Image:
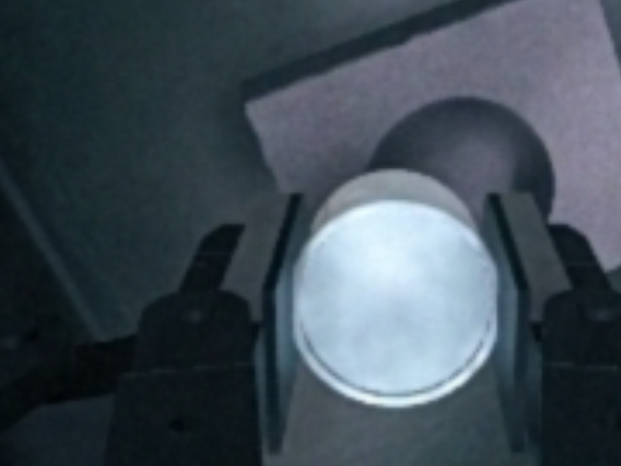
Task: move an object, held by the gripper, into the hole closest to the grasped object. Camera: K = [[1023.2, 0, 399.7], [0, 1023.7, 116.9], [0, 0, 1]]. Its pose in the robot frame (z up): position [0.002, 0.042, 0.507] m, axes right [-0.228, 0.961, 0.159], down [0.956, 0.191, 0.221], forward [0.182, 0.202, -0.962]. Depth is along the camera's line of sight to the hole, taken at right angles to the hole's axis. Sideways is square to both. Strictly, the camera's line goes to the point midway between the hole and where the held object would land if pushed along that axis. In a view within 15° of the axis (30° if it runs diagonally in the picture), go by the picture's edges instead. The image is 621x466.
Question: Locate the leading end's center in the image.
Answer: (393, 252)
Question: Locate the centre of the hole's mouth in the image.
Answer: (459, 193)
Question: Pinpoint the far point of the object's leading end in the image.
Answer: (434, 324)
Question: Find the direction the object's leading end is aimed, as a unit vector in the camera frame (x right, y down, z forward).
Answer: [-0.02, -0.18, 0.98]
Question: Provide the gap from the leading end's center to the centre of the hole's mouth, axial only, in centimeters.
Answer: 1.4
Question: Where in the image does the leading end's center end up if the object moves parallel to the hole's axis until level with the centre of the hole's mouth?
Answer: (381, 224)
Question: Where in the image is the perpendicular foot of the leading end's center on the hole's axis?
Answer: (478, 219)
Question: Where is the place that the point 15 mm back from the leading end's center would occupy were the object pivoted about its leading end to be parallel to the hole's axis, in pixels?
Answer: (409, 288)
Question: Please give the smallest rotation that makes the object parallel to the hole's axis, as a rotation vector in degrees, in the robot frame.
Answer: [-9, 1, 0]
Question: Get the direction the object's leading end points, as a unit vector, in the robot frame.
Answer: [0.02, 0.15, -0.99]
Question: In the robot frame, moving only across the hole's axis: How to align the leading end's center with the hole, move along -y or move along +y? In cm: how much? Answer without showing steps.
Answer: 1.2 cm +y
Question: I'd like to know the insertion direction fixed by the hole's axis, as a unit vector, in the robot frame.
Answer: [0.00, 0.00, -1.00]
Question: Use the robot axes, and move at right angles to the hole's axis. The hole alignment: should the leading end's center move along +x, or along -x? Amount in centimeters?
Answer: 0.8 cm -x
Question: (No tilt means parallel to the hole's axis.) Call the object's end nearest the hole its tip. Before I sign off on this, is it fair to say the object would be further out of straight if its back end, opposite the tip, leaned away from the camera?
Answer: No
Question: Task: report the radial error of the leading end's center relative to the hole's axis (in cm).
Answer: 1.5
